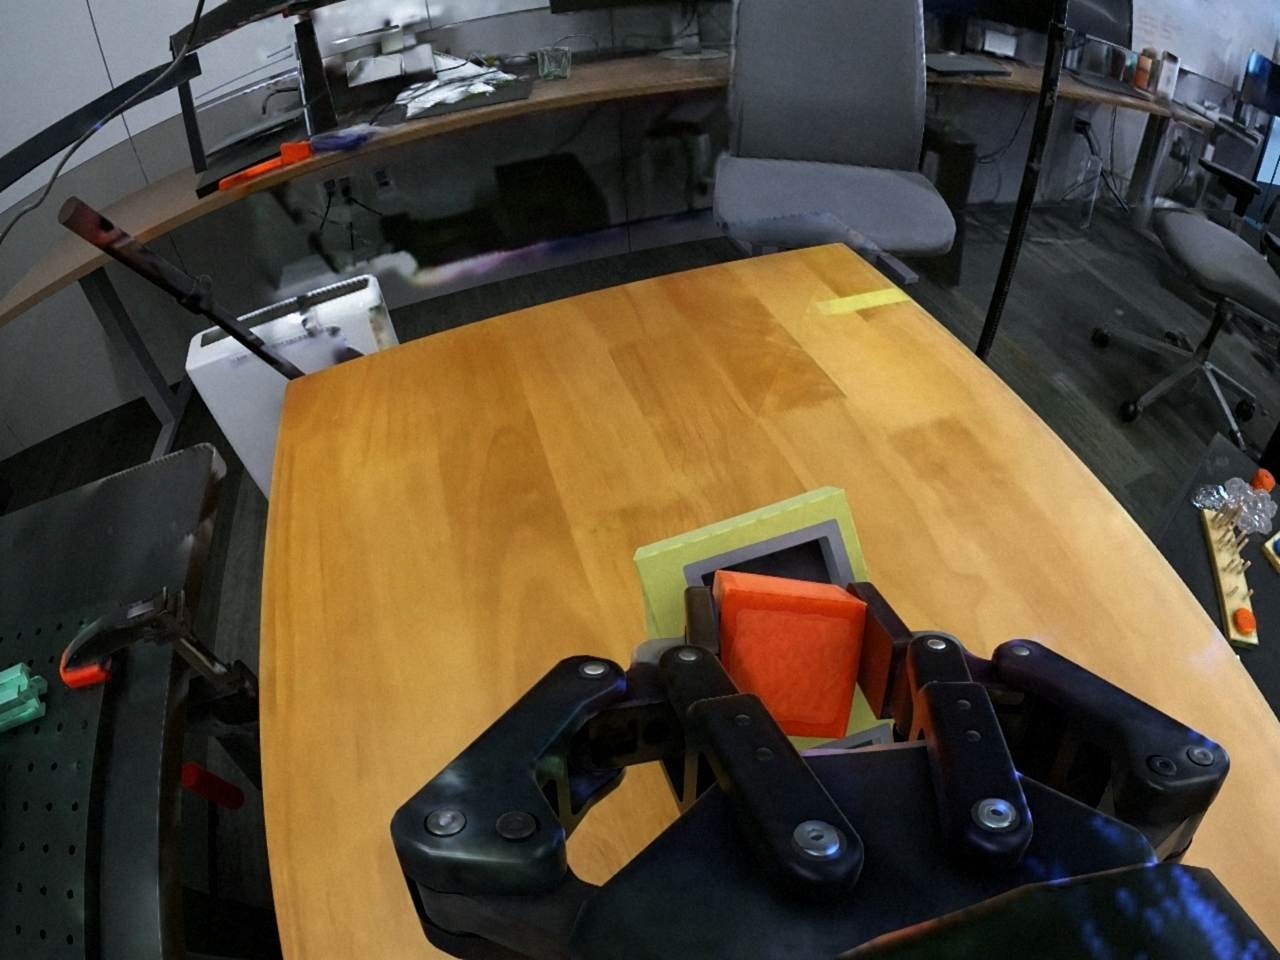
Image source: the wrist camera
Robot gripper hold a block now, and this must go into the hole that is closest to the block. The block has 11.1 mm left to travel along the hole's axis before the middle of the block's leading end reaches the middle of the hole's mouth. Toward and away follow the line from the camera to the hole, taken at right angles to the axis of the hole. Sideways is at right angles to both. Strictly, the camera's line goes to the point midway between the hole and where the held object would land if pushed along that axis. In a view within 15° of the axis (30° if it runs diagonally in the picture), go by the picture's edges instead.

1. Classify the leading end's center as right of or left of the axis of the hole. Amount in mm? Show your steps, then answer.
Leading end at (768, 639), hole at (783, 617)
Gap along the axis ≈ 11.1 mm
Pushed straight in, it lands at (763, 629)
Its miss has a component of 23.4 px left
Scale that way ≈ 3.25 px/mm
Offset = 23.4 / 3.25 = 7.2 mm
So: Left, 7.2 mm

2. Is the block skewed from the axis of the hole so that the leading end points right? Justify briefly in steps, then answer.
Leading end at (768, 639)
20 mm back along its center line: (781, 658)
If it were straight, that would be at (779, 661)
The difference has a component of 3.6 px right
At about 3.85 px/mm, that's 3.6 / 3.85 = 0.9 mm
Its back end leans asin(0.9 / 20) = 3° that way, so its leading end points left
So: No

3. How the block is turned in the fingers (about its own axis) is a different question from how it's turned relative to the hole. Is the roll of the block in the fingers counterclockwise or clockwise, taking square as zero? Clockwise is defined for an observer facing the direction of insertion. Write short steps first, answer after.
Across its leading end, its midline runs from (706, 633) to (828, 645)
Square in the fingers, that would run from (705, 640) to (829, 638)
So it's rolled about 7° clockwise
So: Clockwise

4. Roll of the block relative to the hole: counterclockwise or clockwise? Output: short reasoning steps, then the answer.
Across its leading end, its midline runs from (706, 633) to (828, 645)
Matched to the hole, that would run from (708, 659) to (826, 618)
So it's rolled about 25° clockwise
So: Clockwise

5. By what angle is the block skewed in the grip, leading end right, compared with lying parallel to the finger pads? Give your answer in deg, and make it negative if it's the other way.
0

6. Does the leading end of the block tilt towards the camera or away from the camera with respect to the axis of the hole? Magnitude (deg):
Away, 1 degree

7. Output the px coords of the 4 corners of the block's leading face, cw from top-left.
(715, 569), (838, 582), (817, 704), (696, 694)

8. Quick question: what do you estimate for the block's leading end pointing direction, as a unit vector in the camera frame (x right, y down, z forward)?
[0.03, 0.00, 1.00]

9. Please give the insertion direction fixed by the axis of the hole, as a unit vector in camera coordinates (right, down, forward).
[0.06, -0.03, 1.00]

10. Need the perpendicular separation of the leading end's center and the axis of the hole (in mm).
7.2 mm
